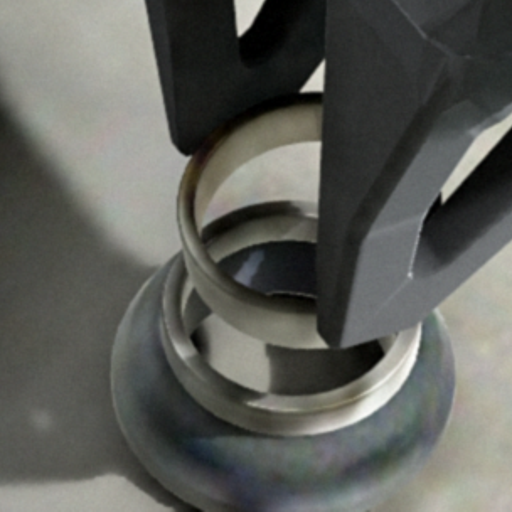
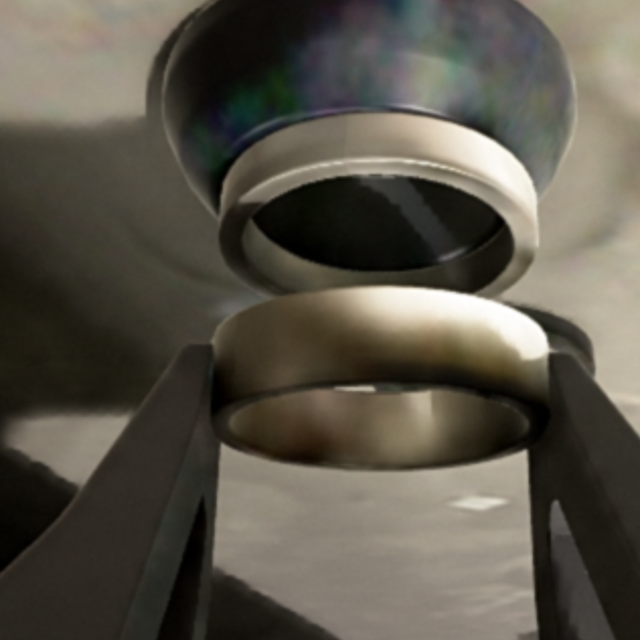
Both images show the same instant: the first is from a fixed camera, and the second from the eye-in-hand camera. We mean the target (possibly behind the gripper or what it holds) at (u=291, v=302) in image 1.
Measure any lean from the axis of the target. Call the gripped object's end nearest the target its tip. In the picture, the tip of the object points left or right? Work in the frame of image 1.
right
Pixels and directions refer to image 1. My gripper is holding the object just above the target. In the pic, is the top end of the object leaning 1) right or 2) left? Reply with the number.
2
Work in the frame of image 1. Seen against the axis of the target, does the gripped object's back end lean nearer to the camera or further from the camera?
nearer
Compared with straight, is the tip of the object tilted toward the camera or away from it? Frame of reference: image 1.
The tip is tilted 4.7° away from the camera.
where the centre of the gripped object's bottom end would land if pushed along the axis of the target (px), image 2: [381, 238]
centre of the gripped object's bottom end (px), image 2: [379, 347]
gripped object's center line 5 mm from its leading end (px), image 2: [379, 393]
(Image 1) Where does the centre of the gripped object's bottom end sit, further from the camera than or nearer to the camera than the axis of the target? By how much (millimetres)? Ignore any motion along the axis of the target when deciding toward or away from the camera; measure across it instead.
1.4 mm further
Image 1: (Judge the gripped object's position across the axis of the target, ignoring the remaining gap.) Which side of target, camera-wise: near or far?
Far.
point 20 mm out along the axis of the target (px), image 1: [295, 212]
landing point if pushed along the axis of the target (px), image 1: [310, 294]
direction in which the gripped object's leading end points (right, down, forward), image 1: [0.07, 0.54, 0.84]
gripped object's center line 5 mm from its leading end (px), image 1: [310, 216]
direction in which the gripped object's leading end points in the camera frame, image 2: [0.00, -0.92, 0.39]
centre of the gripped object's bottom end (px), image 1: [313, 236]
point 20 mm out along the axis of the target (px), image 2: [375, 419]
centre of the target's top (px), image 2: [378, 251]
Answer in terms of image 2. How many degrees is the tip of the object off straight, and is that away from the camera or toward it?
7.1°, toward the camera
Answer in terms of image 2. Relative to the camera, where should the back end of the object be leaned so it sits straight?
Toward the camera
